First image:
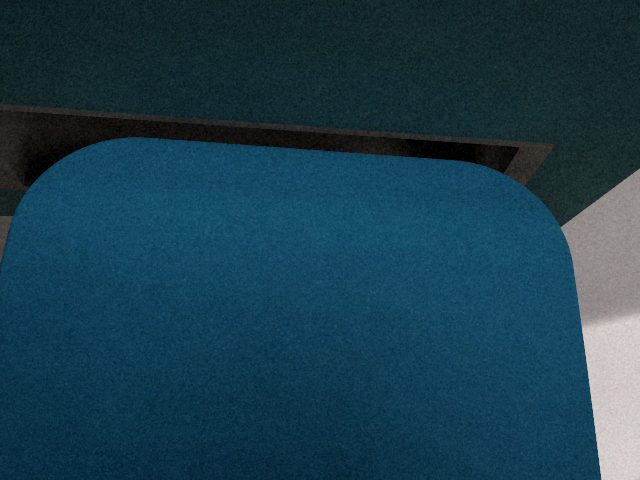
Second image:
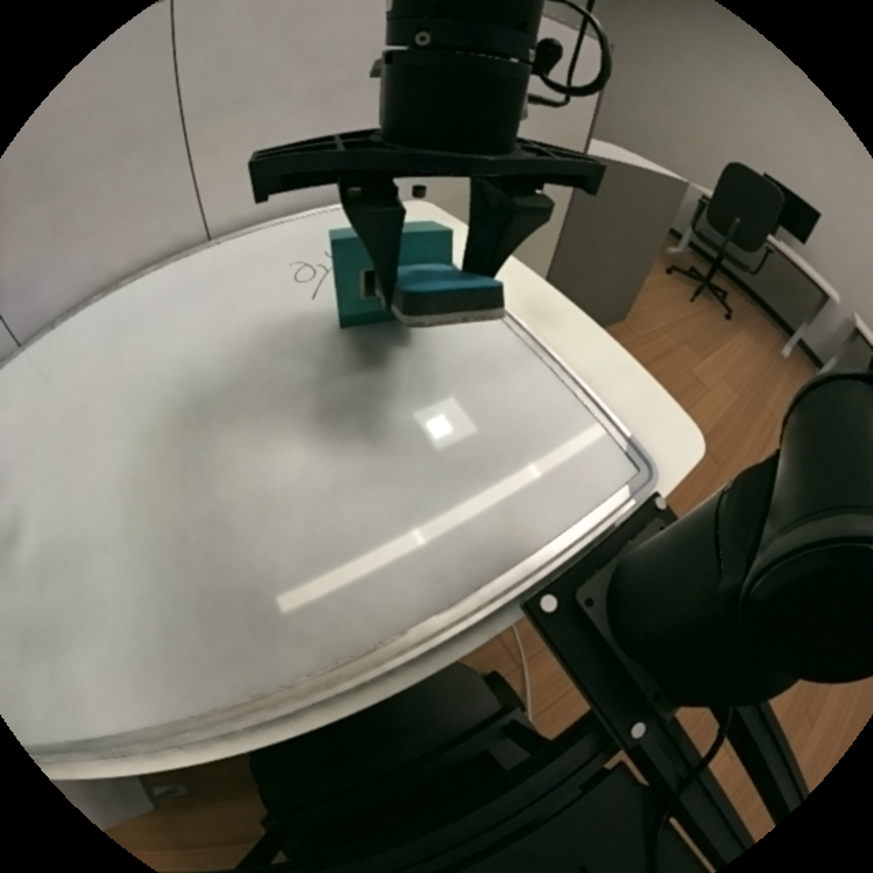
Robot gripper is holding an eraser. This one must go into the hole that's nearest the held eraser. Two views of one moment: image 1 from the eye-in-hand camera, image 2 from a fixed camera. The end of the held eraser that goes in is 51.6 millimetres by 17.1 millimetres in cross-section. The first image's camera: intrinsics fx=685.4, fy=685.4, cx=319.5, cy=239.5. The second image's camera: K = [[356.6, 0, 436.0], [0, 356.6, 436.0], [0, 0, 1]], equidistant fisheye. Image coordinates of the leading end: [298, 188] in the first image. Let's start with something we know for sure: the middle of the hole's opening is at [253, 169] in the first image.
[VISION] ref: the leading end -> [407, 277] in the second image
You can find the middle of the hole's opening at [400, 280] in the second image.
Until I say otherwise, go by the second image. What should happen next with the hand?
Tilt the eraser's tail end 9.2° down in the image, pivoting on its leading end. Shift the eraser 4.8 mm left and 2.2 mm down in the image. Then push it straight in.
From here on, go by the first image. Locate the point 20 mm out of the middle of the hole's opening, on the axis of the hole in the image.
[240, 356]
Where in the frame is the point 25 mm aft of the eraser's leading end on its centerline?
[285, 434]
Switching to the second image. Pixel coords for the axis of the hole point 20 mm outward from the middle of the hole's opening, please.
[406, 287]
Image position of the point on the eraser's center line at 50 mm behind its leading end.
[426, 286]
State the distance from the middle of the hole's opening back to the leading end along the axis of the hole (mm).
2.7 mm
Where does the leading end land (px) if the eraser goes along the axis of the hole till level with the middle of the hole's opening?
[407, 276]
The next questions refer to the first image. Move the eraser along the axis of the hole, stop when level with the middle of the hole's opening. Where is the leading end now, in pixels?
[299, 164]
